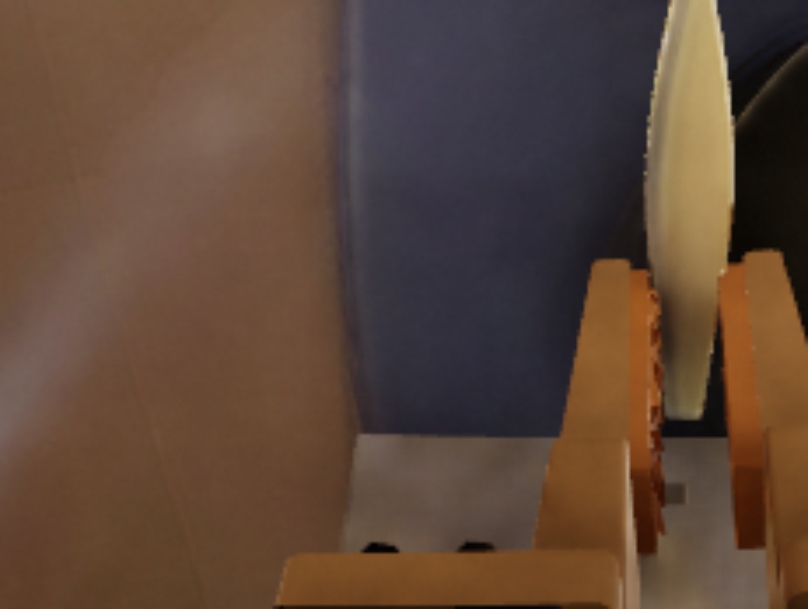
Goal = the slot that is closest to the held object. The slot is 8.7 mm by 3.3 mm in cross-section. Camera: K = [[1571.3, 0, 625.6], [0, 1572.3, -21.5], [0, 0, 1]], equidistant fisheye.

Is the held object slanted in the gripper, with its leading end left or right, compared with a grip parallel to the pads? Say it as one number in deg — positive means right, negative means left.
-4
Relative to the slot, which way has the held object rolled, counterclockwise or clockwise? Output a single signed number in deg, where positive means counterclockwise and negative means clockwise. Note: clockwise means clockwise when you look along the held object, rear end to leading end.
-1
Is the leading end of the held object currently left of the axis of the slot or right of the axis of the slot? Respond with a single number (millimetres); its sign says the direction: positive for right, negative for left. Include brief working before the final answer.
Leading end at [683, 414], slot at [654, 494]
Gap along the axis ≈ 13.8 mm
Pushed straight in, it lands at [681, 481]
Its miss has a component of 27.1 px right
Scale that way ≈ 7.88 px/mm
Offset = 27.1 / 7.88 = 3.4 mm
Answer: 3.4
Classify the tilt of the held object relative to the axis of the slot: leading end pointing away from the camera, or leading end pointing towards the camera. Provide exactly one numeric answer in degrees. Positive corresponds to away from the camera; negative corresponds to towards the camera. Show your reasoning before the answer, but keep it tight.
Leading end at [683, 414]
50 mm back along its center line: [692, 57]
If it were straight, that would be at [690, 96]
The difference has a component of 42.7 px away from the camera
At about 6.12 px/mm, that's 42.7 / 6.12 = 7.0 mm
Its rear end leans asin(7.0 / 50) = 8° that way, so its leading end points towards the camera
Answer: -8
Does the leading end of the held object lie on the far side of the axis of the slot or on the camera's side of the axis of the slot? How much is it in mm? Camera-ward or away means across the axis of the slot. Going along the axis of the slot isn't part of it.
2.1 mm to the far side
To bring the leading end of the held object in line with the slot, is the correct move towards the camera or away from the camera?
towards
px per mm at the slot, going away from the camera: 6.3
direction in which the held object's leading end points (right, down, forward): [0.00, 0.89, 0.45]
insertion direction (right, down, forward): [0.01, 0.82, 0.57]
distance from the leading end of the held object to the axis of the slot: 4.0 mm
